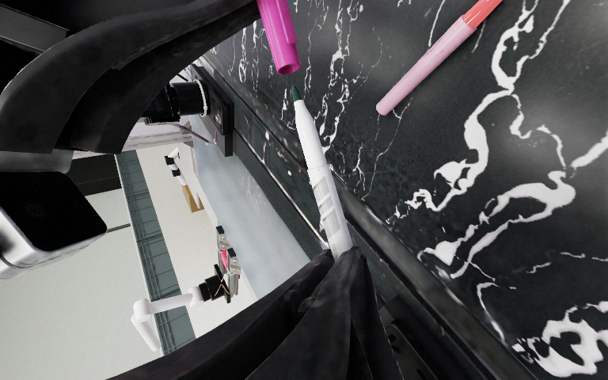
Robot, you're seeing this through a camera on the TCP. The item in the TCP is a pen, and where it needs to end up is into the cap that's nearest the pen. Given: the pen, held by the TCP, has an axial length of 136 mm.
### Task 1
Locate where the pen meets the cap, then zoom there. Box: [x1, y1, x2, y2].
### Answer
[240, 40, 370, 170]
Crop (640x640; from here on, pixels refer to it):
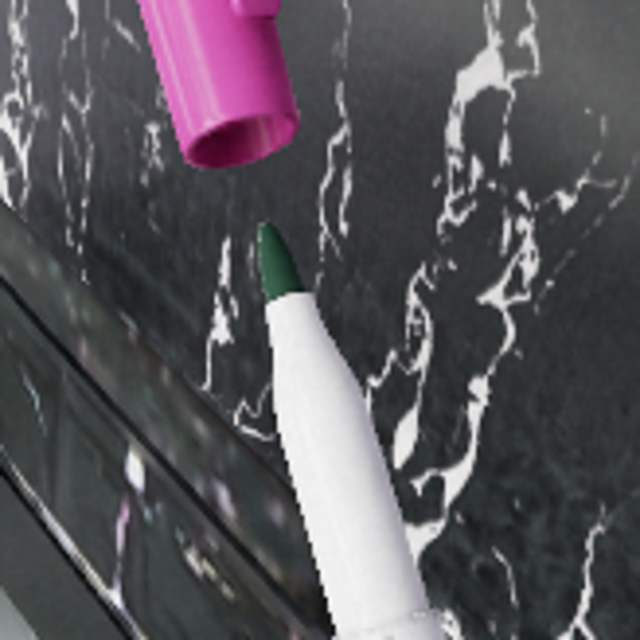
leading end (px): [264, 222]
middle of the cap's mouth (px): [242, 142]
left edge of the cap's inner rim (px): [192, 157]
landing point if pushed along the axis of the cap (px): [238, 127]
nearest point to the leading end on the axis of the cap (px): [267, 234]

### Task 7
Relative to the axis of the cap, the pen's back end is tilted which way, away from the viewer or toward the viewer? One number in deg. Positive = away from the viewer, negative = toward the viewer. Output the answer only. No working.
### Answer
1

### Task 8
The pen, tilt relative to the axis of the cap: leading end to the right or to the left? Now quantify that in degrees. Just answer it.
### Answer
1 deg left

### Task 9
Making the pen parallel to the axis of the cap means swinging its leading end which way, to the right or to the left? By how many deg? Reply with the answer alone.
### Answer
1 deg right

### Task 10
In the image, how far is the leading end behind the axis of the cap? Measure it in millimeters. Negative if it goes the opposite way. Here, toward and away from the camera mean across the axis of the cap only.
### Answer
-3.4
